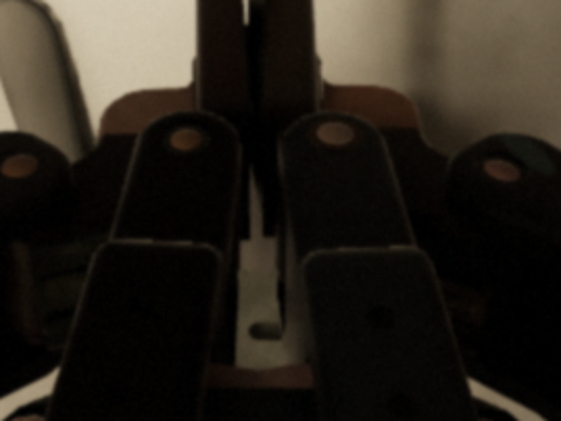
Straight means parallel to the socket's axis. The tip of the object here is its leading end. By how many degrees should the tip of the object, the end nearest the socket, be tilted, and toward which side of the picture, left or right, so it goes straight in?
10° to the right
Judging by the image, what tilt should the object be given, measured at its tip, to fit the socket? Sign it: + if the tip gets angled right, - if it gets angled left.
10°
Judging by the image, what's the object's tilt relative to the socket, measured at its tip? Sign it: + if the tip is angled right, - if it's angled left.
-10°
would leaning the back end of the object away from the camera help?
no
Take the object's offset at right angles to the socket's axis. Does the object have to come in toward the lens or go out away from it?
in
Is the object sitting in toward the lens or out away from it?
out
